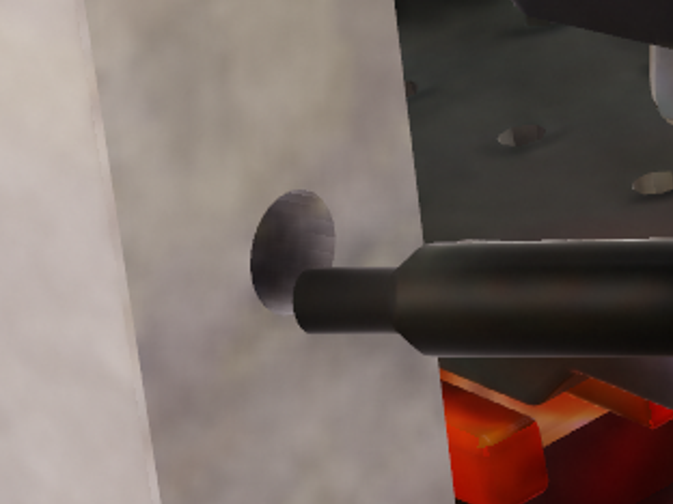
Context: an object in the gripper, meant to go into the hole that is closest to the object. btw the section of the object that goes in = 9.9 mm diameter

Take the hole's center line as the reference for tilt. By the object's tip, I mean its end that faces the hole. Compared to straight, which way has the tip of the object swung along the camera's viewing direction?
Toward the camera
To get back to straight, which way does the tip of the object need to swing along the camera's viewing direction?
Away from the camera
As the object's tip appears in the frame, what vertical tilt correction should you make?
Tip tilted up
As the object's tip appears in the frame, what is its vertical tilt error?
Tip tilted down
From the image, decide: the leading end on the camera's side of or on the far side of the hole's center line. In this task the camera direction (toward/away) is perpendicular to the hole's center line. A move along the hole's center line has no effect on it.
Camera's side
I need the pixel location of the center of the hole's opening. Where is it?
(293, 252)
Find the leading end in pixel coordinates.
(312, 300)
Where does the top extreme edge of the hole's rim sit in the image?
(306, 189)
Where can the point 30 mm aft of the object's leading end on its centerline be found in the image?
(597, 298)
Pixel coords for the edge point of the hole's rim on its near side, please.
(252, 243)
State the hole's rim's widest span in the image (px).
128 px
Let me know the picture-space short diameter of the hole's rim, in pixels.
83 px
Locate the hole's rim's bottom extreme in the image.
(279, 315)
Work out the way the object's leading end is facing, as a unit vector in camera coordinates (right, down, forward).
[-0.75, -0.02, 0.66]
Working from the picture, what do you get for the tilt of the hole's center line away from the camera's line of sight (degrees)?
50°
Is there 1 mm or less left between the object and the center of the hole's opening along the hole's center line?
No
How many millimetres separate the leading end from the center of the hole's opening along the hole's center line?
5 mm
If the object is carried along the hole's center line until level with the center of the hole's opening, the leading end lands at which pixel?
(274, 292)
